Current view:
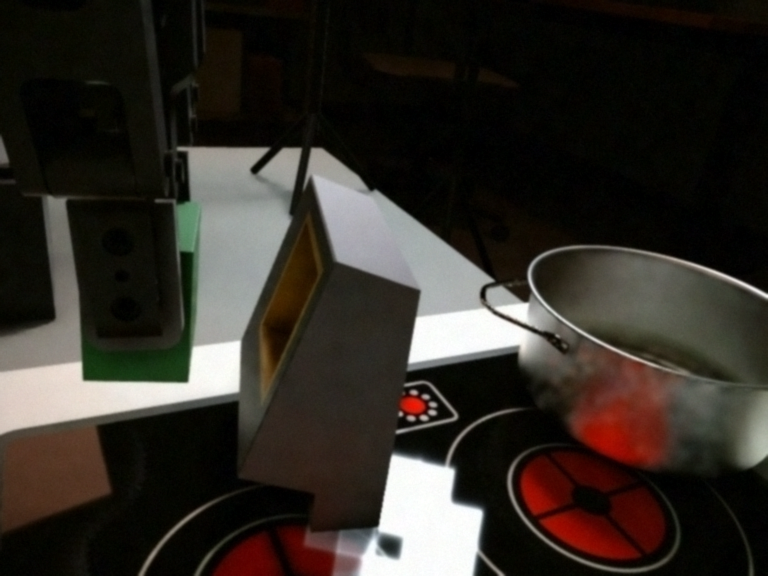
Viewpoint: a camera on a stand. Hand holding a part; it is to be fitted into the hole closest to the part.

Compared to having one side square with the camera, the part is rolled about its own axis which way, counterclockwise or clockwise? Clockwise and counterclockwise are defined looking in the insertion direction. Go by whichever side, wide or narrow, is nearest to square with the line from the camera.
Clockwise
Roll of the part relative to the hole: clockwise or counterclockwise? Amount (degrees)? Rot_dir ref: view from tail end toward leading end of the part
1 degree counterclockwise
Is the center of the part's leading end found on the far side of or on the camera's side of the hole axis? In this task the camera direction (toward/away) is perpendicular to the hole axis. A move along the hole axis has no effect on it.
Camera's side
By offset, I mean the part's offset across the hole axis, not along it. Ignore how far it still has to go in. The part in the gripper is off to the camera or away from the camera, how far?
To the camera, 8 mm.
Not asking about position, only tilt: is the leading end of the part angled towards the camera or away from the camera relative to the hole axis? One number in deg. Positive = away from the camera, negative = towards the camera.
-6
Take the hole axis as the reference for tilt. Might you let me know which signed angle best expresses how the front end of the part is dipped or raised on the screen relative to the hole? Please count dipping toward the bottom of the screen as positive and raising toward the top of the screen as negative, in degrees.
-14°
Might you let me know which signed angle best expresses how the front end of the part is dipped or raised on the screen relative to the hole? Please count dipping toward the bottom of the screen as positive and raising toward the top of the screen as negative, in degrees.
-14°
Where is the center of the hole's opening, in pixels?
[286, 302]
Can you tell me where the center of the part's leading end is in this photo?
[195, 288]
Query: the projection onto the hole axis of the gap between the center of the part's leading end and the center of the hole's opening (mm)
28
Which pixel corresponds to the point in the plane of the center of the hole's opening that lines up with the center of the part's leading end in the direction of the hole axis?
[288, 316]
